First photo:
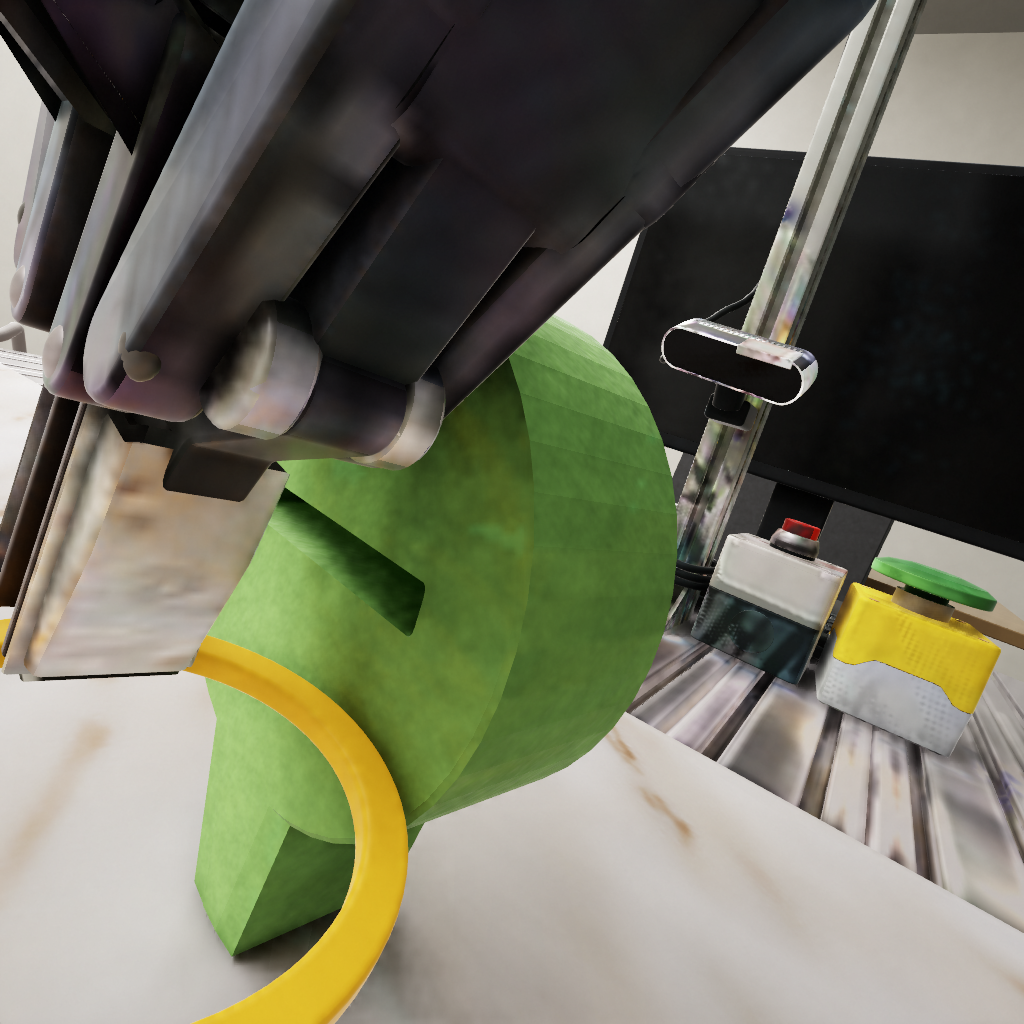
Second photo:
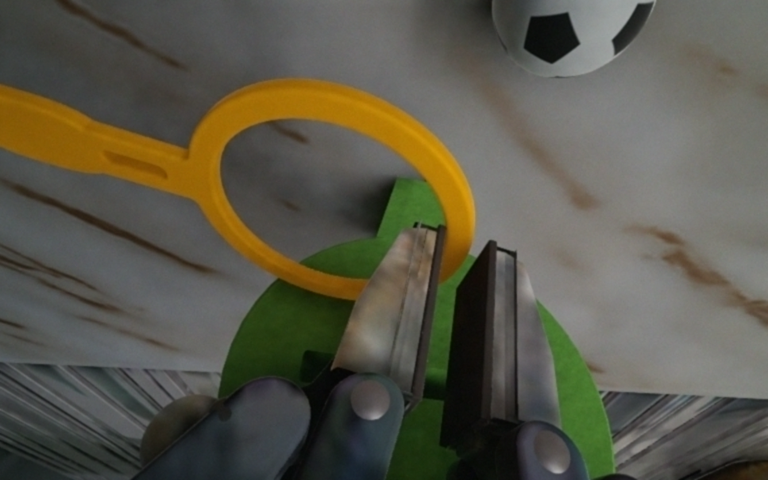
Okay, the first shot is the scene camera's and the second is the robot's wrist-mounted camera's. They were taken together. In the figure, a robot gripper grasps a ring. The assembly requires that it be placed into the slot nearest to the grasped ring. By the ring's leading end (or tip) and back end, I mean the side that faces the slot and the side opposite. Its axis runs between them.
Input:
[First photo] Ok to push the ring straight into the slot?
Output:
No. Swing the ring's back end 4.1° down in the image and 2.5° away from the camera, pivoting on its leading end. Roll it 8.3° counterclockwise, as seen from its back end. Shift the ring 34.4 mm up in the image and 15.7 mm away from the camera. Then slide it straight in.
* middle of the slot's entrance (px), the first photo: (310, 531)
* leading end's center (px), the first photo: (369, 753)
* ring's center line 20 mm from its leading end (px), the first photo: (233, 776)
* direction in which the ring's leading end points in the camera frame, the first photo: [0.64, 0.16, 0.75]
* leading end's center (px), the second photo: (319, 288)
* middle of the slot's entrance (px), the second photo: (427, 382)
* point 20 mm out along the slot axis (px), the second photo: (453, 344)
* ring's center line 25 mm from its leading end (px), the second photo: (327, 233)
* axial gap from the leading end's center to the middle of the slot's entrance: 0.5 mm
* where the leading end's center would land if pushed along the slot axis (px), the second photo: (319, 289)
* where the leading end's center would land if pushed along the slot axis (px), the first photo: (372, 753)
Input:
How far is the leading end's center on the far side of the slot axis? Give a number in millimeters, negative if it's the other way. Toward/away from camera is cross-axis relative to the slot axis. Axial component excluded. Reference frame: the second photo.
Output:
14.2
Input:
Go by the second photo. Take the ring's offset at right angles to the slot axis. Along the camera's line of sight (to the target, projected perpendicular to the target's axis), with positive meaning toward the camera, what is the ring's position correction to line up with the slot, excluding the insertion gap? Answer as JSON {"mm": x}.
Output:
{"mm": 14.2}
